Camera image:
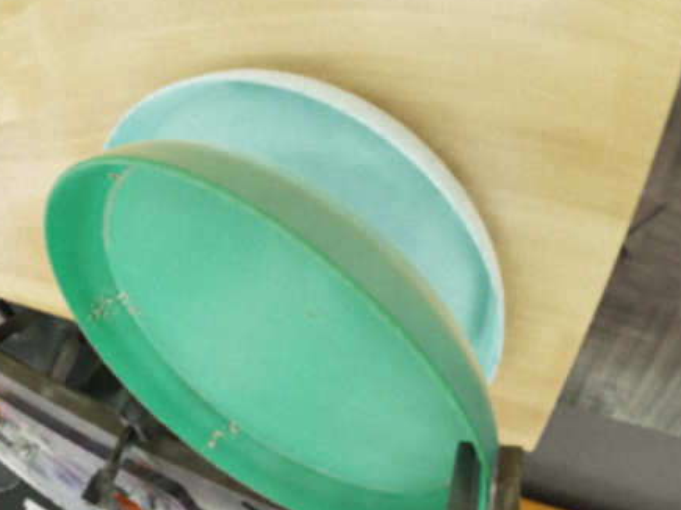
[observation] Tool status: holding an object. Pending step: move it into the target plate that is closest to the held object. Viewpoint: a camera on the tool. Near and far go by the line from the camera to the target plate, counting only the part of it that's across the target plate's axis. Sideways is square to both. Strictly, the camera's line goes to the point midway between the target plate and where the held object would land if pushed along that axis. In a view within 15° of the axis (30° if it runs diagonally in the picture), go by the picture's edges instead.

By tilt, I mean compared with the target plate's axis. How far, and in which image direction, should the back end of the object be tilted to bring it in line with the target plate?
5.9° to the right
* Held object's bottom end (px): (269, 355)
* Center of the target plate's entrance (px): (268, 301)
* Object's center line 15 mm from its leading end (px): (245, 386)
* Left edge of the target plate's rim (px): (97, 185)
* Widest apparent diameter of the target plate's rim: 447 px
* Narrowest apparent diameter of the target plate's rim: 292 px
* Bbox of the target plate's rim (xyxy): [96, 81, 496, 434]
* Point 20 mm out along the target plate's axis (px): (243, 338)
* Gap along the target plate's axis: 24.2 mm
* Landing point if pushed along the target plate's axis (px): (298, 309)
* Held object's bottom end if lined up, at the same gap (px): (238, 346)
